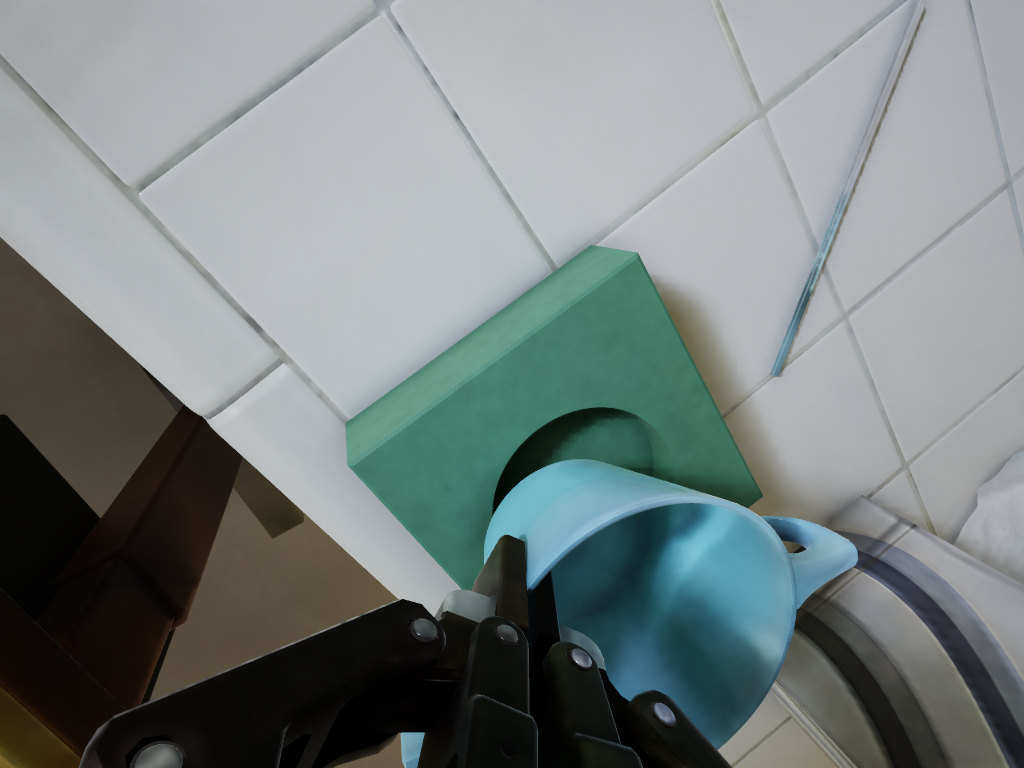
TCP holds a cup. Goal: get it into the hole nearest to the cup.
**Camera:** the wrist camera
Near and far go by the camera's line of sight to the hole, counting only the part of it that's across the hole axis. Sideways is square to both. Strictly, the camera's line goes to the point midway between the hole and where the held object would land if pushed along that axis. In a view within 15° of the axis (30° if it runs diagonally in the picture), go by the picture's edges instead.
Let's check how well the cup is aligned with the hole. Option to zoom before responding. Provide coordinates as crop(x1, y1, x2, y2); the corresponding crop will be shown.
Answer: crop(350, 278, 840, 768)
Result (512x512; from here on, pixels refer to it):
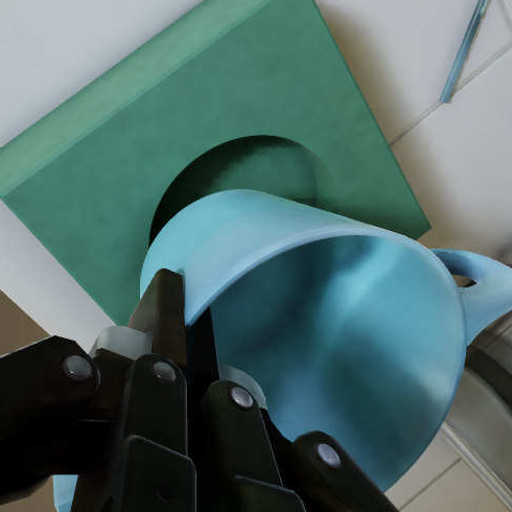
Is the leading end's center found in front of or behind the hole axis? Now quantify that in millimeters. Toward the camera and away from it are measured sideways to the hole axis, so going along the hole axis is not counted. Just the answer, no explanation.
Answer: 2.7 mm behind
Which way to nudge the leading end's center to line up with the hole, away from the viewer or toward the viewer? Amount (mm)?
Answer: 2.7 mm toward
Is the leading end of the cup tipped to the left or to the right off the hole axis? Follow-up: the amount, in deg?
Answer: 2° left
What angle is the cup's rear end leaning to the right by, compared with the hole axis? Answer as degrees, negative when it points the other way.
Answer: 2
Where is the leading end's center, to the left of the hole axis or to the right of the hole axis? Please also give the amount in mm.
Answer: 15.5 mm left
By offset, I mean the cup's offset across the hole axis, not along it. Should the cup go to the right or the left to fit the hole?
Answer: It should go to the right.
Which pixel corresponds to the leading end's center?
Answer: (226, 271)
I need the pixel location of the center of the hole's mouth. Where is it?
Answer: (248, 231)
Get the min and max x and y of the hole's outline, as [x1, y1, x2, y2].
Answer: [149, 135, 339, 319]
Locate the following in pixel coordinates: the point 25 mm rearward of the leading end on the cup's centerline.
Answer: (255, 309)
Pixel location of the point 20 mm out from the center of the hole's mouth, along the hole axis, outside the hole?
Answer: (271, 259)
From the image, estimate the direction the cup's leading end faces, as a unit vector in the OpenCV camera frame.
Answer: [-0.30, -0.25, 0.92]
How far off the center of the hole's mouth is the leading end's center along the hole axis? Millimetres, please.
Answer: 6.8 mm
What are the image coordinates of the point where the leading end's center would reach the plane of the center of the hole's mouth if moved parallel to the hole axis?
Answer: (219, 261)
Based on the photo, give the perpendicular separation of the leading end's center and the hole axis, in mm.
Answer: 15.8
